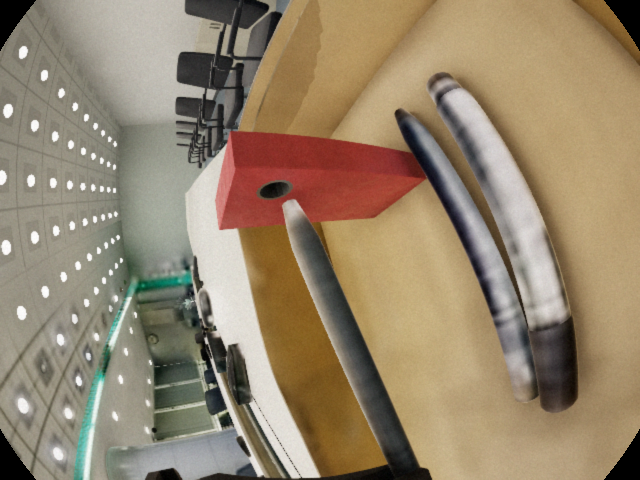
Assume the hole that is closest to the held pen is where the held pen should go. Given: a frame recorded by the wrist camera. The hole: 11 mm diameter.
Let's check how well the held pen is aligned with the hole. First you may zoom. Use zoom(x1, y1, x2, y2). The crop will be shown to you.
zoom(240, 160, 380, 300)
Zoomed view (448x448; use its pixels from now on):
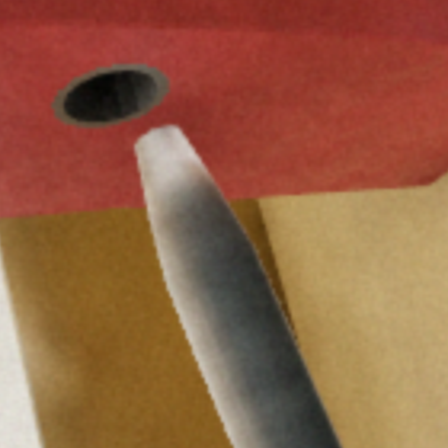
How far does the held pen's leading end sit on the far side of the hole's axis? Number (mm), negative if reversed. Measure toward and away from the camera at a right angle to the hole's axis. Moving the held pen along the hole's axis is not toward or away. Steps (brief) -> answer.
Leading end at (157, 139), hole at (111, 97)
Gap along the axis ≈ 3.3 mm
Pushed straight in, it lands at (151, 115)
Its miss has a component of 27.2 px away from the camera
Scale that way ≈ 4.05 px/mm
Offset = 27.2 / 4.05 = 6.7 mm
Answer: +6.7
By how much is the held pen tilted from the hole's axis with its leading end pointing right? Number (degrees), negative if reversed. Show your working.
Leading end at (157, 139)
30 mm back along its center line: (254, 370)
If it were straight, that would be at (222, 381)
The difference has a component of 34.3 px right
At about 9.14 px/mm, that's 34.3 / 9.14 = 3.8 mm
Its back end leans asin(3.8 / 30) = 7° that way, so its leading end points left
Answer: -7
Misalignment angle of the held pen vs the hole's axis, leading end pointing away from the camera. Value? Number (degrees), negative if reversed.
0
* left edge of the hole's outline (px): (63, 110)
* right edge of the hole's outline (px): (158, 85)
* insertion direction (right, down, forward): [-0.27, -0.92, 0.28]
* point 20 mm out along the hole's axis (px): (150, 259)
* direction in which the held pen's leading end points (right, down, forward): [-0.39, -0.88, 0.26]
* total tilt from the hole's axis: 7°
